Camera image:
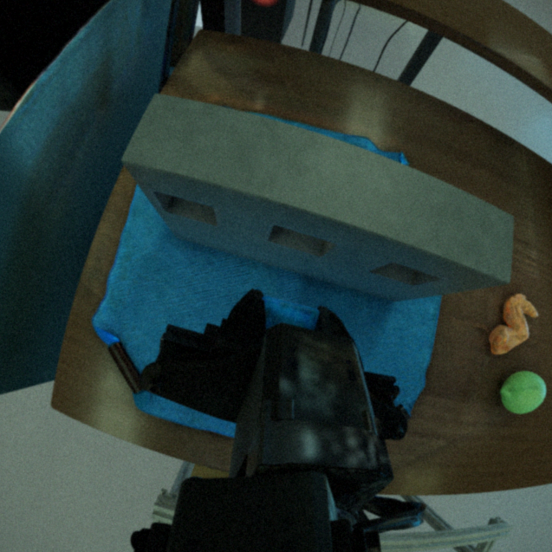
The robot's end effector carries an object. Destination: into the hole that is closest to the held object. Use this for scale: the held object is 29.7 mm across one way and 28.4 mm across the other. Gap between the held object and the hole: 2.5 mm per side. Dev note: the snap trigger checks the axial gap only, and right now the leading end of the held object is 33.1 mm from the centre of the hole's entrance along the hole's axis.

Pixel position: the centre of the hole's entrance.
(299, 242)
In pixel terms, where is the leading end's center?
(287, 301)
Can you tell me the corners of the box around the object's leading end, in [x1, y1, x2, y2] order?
[257, 293, 321, 310]
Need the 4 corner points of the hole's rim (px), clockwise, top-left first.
(273, 224), (337, 244), (321, 257), (267, 241)
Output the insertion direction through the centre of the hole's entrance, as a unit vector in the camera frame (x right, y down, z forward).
[0.27, -0.95, 0.18]
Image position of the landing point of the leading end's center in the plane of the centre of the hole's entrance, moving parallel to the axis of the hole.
(303, 239)
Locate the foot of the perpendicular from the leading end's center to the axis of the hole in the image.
(283, 301)
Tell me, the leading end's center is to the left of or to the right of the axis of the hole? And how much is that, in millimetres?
1.6 mm right
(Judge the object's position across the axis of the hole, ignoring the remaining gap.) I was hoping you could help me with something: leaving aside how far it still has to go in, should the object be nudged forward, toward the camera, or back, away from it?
back
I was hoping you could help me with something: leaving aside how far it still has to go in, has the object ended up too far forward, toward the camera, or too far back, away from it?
forward
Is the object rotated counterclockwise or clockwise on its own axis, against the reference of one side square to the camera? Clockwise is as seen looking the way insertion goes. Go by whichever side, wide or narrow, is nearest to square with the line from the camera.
clockwise
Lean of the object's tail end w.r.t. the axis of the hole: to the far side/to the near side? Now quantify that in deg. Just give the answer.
6° to the far side
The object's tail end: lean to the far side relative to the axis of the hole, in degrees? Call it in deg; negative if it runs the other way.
+6
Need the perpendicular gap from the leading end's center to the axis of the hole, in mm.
7.9
